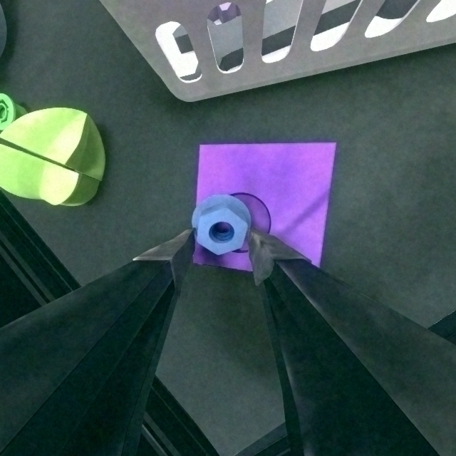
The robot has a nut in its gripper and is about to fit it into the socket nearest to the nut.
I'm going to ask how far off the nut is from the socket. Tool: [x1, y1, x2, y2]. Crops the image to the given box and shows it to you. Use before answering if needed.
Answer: [180, 130, 340, 290]
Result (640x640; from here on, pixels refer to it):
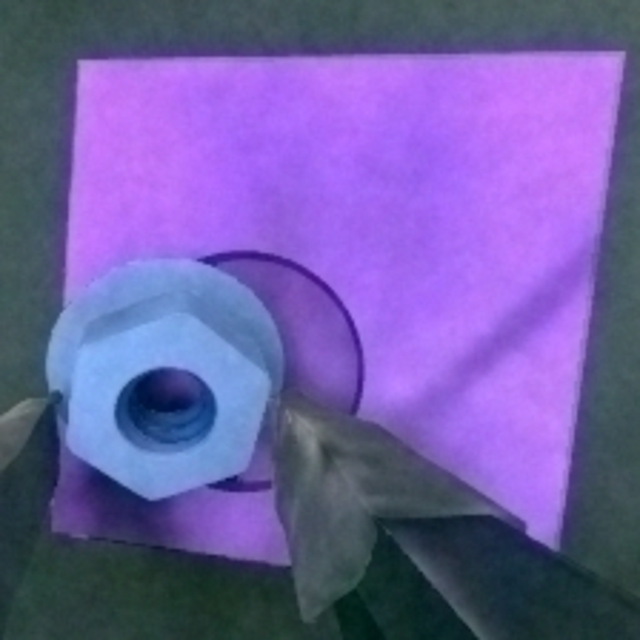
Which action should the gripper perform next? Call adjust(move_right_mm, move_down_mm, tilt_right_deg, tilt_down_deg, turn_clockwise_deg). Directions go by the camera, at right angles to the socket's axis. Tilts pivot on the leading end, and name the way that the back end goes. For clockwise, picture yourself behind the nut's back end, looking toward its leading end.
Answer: adjust(9.6, 0.2, -12, -24, 0)
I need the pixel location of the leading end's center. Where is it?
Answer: (166,373)
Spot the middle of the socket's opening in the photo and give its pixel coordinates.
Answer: (238,373)
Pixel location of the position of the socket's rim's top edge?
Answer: (238,250)
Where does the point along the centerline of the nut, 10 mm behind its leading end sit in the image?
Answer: (166,405)
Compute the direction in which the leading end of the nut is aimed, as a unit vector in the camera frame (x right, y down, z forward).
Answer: [-0.04, -0.45, 0.89]
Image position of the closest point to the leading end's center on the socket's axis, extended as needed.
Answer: (232,374)
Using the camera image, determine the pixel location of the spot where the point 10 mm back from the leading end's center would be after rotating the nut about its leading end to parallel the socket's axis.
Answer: (149,374)
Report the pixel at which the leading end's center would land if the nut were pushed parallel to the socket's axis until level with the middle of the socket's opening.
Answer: (179,371)
